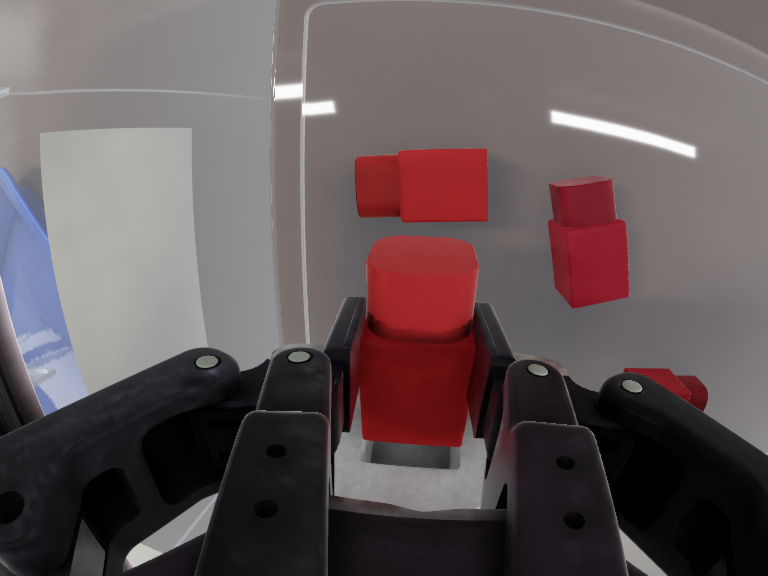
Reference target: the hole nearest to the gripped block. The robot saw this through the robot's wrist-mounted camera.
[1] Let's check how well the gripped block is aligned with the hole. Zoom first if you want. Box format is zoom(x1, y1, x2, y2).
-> zoom(290, 230, 630, 570)
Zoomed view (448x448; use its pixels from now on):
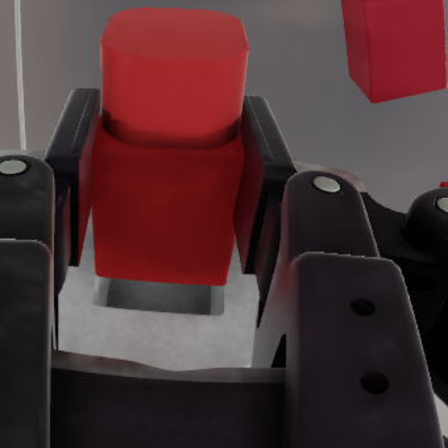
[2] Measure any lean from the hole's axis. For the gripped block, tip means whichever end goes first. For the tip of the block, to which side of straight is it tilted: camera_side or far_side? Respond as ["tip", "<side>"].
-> ["tip", "camera_side"]
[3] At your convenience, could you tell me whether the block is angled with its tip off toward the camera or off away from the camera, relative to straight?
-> Toward
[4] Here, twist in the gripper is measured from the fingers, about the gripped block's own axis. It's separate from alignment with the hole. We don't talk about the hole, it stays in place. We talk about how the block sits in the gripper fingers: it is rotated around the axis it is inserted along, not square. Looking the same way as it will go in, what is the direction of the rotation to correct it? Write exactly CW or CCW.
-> CCW
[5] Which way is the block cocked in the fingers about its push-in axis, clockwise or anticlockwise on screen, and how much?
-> clockwise, 2°
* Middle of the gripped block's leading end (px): [164, 238]
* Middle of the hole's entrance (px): [162, 256]
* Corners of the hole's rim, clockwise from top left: [109, 202], [224, 210], [224, 316], [90, 305]
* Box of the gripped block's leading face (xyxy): [94, 195, 226, 287]
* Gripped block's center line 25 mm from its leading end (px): [169, 160]
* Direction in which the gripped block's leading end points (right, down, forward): [0.00, 0.90, 0.44]
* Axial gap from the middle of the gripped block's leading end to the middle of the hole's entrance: 9 mm
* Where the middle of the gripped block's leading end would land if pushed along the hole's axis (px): [163, 254]
